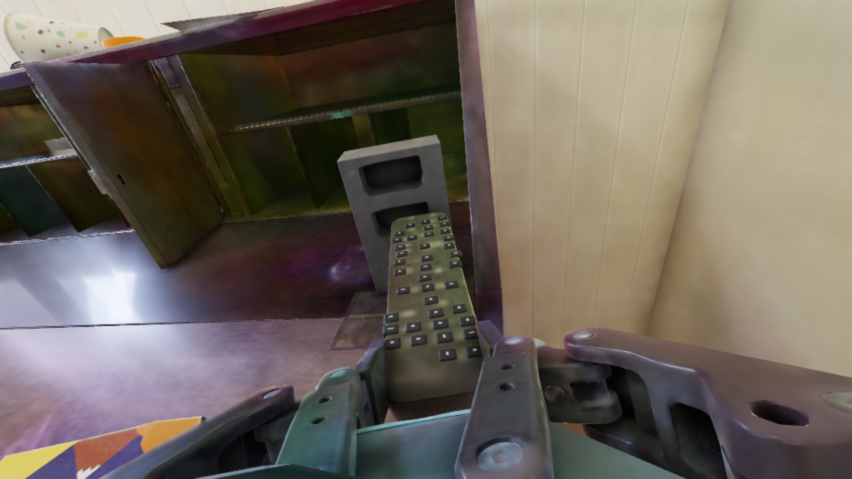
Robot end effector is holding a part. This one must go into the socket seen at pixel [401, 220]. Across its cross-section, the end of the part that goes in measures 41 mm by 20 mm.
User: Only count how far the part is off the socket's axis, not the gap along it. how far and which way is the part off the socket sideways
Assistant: 14.4 mm right

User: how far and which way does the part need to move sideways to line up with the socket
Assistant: 14.4 mm left

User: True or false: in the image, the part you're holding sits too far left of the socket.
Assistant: False

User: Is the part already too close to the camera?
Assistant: Yes

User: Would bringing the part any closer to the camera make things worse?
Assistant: Yes

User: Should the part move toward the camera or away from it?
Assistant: away

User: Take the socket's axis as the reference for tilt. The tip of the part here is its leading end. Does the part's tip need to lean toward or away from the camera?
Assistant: It needs to lean away from the camera.

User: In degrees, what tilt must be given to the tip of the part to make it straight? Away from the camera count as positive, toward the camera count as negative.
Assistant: +3°

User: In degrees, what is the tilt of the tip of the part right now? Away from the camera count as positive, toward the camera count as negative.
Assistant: -3°
